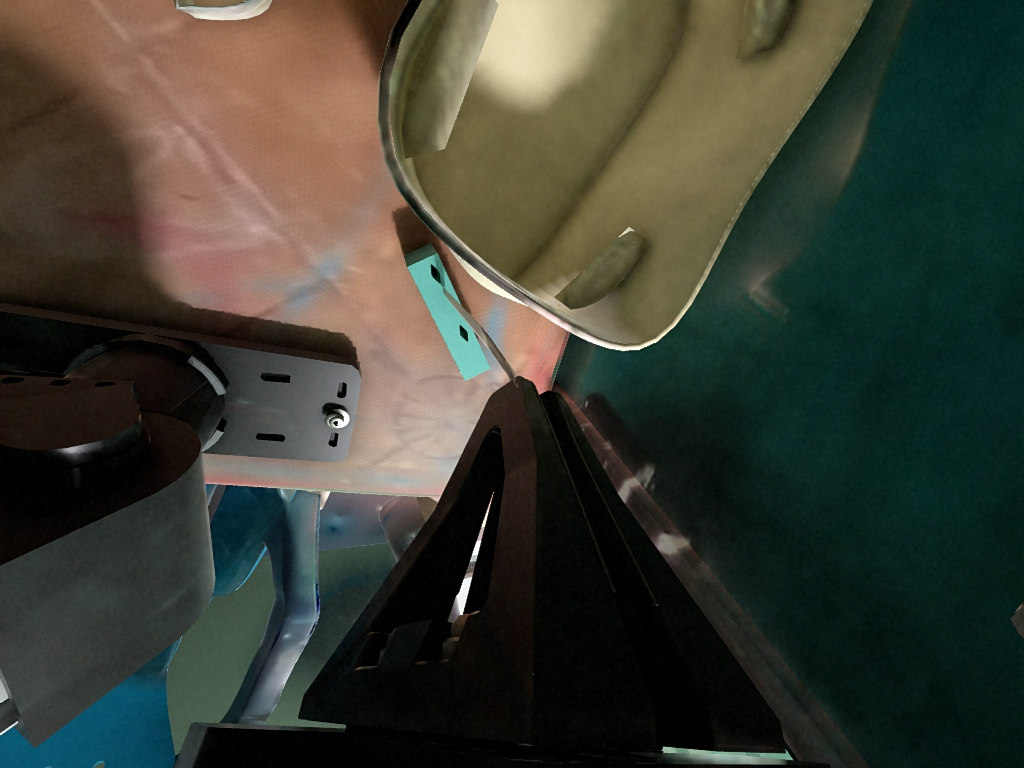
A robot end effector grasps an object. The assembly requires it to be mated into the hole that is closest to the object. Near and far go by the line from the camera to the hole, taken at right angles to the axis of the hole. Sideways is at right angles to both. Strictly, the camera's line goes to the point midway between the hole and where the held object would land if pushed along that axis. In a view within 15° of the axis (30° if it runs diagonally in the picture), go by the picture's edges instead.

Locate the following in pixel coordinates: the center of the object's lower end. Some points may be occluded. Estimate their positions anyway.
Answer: [445, 292]

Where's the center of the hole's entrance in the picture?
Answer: [435, 274]

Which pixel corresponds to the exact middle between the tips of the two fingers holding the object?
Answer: [527, 394]

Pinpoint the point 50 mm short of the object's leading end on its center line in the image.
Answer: [461, 313]

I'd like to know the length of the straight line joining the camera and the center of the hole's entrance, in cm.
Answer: 24.3 cm

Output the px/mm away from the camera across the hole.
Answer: 1.9

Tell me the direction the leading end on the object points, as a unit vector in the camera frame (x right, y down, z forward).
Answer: [-0.28, -0.37, 0.89]

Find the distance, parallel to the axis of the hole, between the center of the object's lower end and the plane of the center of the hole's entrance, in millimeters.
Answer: Hard to tell when looking along the axis: probably 0 to 10 mm. A look from the side would settle it.

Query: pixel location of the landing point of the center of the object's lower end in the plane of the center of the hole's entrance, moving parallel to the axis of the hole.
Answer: [444, 290]

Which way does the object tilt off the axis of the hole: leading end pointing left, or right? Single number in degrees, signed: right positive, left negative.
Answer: -2

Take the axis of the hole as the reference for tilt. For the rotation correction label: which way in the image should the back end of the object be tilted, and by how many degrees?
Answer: Left, 2°

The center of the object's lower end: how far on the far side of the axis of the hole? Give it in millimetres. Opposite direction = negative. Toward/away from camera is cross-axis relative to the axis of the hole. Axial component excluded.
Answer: 9.7

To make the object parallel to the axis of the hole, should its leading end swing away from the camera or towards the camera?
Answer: towards

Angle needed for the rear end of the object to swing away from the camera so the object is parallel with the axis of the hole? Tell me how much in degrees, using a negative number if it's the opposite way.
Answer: 3
